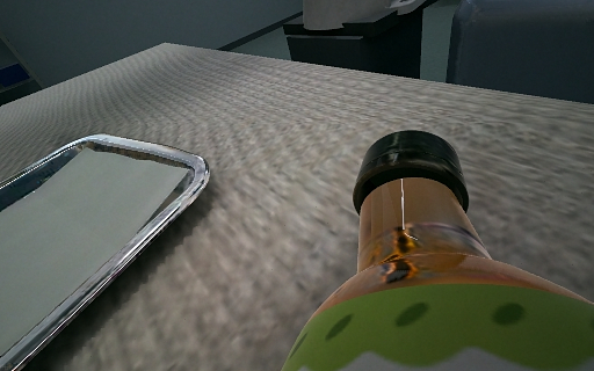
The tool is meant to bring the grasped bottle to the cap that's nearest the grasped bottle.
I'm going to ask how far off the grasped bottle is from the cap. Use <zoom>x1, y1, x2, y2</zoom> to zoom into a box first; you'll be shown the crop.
<zoom>280, 70, 580, 370</zoom>
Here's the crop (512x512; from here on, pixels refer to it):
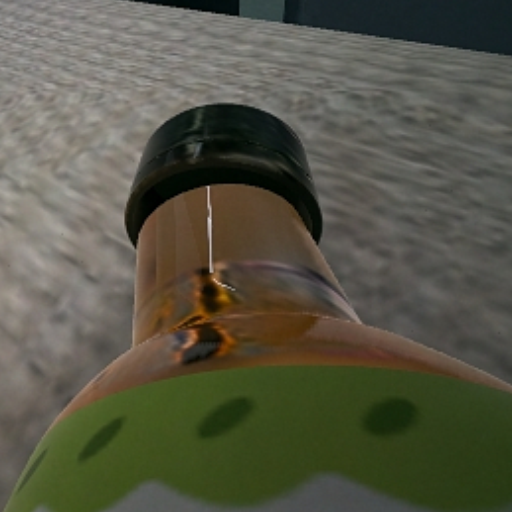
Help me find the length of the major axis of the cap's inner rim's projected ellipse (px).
180 px
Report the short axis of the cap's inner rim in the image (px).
116 px
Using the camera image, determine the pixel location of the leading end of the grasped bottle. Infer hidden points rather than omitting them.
x=217, y=244
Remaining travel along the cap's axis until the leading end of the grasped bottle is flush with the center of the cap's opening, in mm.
3 mm
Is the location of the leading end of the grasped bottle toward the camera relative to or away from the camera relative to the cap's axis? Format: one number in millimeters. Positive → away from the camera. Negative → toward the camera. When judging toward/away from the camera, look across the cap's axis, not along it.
0
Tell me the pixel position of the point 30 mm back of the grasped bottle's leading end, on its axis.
x=258, y=424
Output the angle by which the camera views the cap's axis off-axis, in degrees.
46°
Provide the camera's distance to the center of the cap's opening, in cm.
8.9 cm
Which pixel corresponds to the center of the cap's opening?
x=216, y=231
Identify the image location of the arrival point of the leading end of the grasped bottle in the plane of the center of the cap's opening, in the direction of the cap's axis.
x=217, y=230
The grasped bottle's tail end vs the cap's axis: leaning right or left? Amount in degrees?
Right, 10°
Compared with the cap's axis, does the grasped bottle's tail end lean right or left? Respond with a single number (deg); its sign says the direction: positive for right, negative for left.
+10
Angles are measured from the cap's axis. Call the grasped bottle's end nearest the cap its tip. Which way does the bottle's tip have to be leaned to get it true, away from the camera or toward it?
Toward
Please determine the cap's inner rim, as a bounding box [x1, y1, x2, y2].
[132, 167, 312, 284]
